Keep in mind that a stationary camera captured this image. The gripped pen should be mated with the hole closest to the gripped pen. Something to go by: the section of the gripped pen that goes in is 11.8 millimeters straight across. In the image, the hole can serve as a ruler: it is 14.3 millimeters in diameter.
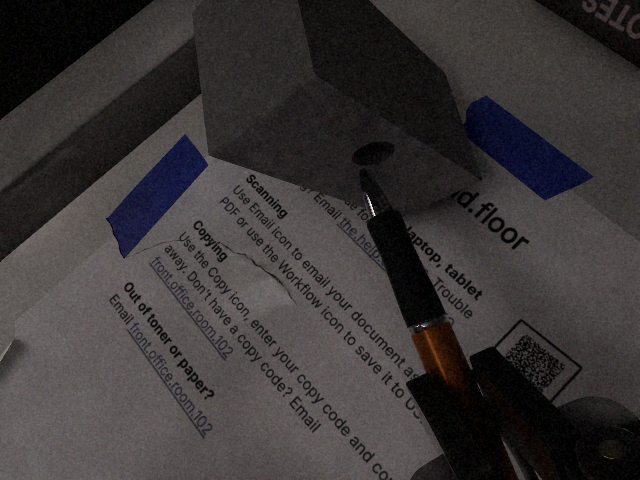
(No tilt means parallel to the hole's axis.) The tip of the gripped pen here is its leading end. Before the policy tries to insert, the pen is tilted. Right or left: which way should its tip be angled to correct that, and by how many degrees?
Right, 8.2 degrees
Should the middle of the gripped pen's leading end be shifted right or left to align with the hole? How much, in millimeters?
Right, 4.7 mm
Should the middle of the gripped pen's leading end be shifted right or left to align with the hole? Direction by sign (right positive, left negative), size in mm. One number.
+4.7
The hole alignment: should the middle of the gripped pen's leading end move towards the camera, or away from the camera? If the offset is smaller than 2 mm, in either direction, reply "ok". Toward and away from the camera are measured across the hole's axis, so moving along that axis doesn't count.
Towards
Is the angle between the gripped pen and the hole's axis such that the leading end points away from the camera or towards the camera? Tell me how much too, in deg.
Towards, 2.8°
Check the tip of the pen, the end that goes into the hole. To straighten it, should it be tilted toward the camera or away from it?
Away from it
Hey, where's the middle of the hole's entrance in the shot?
(373, 154)
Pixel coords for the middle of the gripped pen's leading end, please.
(362, 170)
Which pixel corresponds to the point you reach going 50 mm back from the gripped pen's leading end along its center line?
(422, 311)
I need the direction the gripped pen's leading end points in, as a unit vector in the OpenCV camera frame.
[-0.33, -0.89, 0.31]
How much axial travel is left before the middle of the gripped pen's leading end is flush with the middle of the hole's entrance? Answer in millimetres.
2.3 mm
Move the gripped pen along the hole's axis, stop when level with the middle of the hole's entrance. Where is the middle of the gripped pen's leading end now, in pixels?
(361, 164)
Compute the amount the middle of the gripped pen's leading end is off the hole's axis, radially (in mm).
6.6 mm
